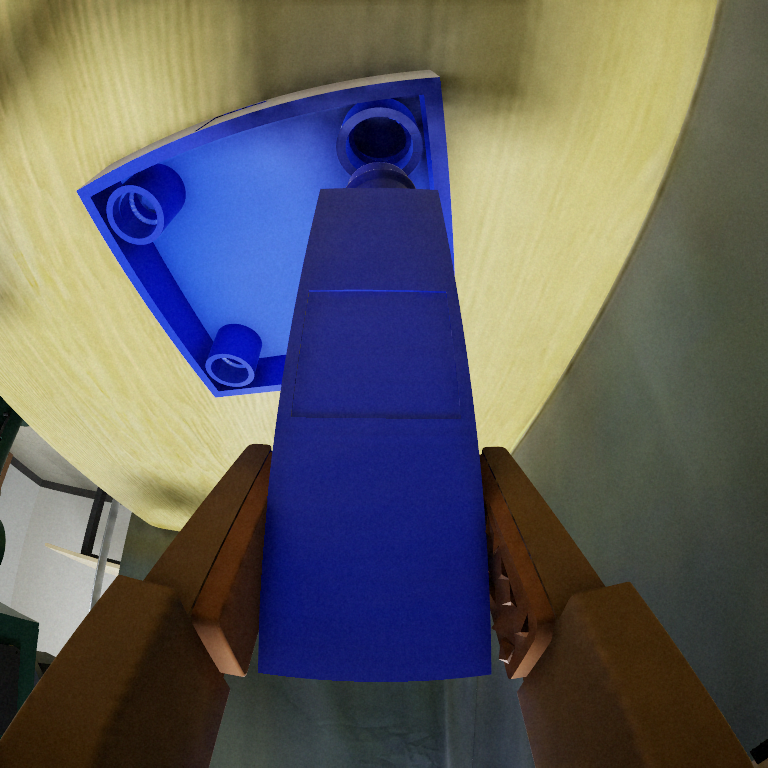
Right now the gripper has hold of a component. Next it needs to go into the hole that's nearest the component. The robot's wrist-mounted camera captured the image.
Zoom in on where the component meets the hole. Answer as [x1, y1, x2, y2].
[140, 40, 500, 400]
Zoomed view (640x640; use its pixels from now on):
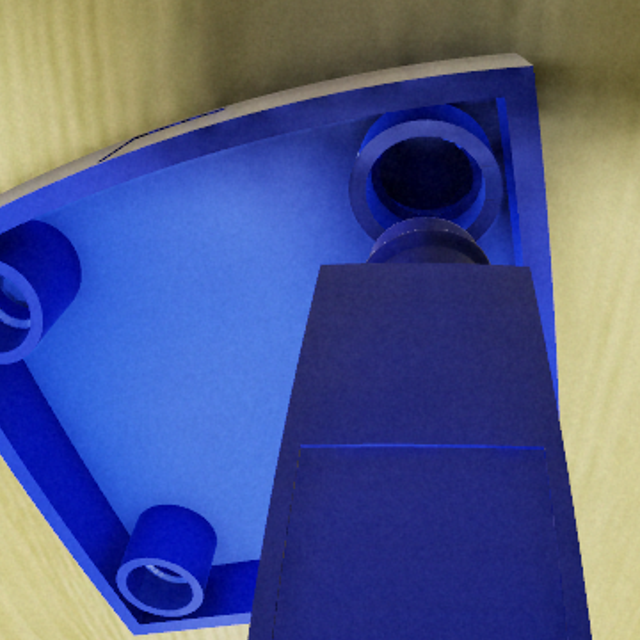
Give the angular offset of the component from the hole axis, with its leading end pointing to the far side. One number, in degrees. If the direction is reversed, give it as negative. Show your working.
If it were straight, the component would be seen about 23° from end-on
It's seen about 31° from end-on
Its tail end leans 31 - 23 = 8° to the far side, so its leading end points to the near side
Answer: -8
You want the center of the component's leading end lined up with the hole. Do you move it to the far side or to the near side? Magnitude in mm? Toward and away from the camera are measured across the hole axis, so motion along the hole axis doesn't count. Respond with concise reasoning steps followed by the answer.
Leading end at (424, 263), hole at (425, 191)
Gap along the axis ≈ 23.7 mm
Pushed straight in, it lands at (425, 221)
Its miss has a component of 30.4 px to the far side
Scale that way ≈ 4.33 px/mm
Offset = 30.4 / 4.33 = 7.0 mm
Answer: 7.0 mm to the near side
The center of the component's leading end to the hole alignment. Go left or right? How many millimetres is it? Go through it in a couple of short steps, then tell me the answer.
Leading end at (424, 263), hole at (425, 191)
Gap along the axis ≈ 23.7 mm
Pushed straight in, it lands at (425, 221)
Its miss has a component of 0.0 px left
Scale that way ≈ 4.84 px/mm
Offset = 0.0 / 4.84 = 0.0 mm
Answer: 0.0 mm
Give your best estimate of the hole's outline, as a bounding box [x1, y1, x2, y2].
[365, 136, 485, 243]
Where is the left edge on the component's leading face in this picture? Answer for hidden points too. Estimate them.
(368, 263)
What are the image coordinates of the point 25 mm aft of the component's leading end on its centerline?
(423, 343)
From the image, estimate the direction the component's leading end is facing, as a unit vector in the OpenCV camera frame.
[0.00, -0.87, 0.50]
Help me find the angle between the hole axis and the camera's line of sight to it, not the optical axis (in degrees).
17
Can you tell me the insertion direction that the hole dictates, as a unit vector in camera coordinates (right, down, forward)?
[-0.01, -0.79, 0.61]
